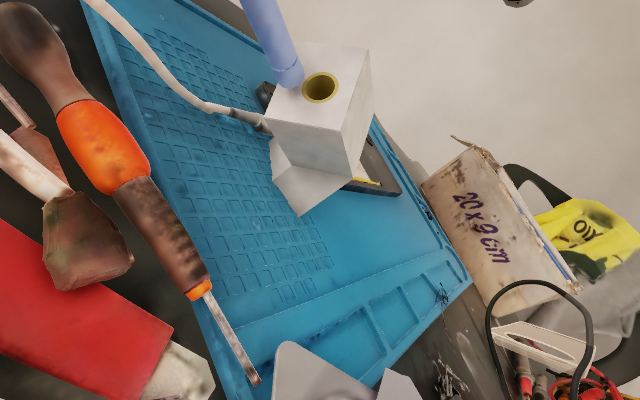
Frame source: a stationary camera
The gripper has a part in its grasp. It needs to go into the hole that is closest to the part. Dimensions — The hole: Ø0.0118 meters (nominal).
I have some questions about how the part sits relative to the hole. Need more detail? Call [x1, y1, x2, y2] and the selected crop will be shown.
[240, 0, 380, 140]
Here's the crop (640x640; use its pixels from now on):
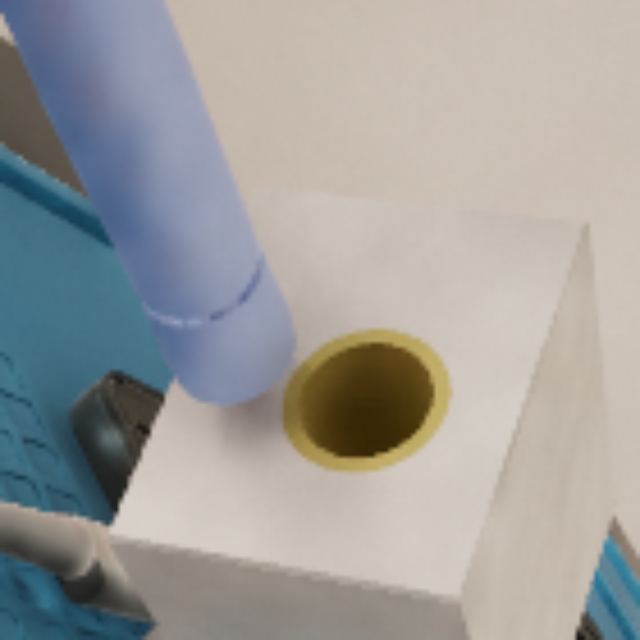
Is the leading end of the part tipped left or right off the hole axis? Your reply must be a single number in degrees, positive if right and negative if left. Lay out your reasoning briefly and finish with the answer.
Leading end at [238, 361]
30 mm back along its center line: [111, 70]
If it were straight, that would be at [121, 70]
The difference has a component of 10.1 px left
At about 14.74 px/mm, that's 10.1 / 14.74 = 0.7 mm
Its rear end leans asin(0.7 / 30) = 1° that way, so its leading end points right
So: 1
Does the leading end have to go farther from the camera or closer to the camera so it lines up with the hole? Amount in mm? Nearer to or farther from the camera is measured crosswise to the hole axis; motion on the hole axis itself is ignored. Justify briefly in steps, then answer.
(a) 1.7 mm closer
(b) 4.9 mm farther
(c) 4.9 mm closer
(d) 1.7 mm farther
Leading end at [238, 361], hole at [365, 399]
Gap along the axis ≈ 4.4 mm
Pushed straight in, it lands at [251, 394]
Its miss has a component of 45.4 px farther from the camera
Scale that way ≈ 9.28 px/mm
Offset = 45.4 / 9.28 = 4.9 mm
So: c
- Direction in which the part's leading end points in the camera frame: [0.22, 0.35, 0.91]
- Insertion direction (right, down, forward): [0.19, 0.35, 0.92]
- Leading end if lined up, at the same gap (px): [355, 366]
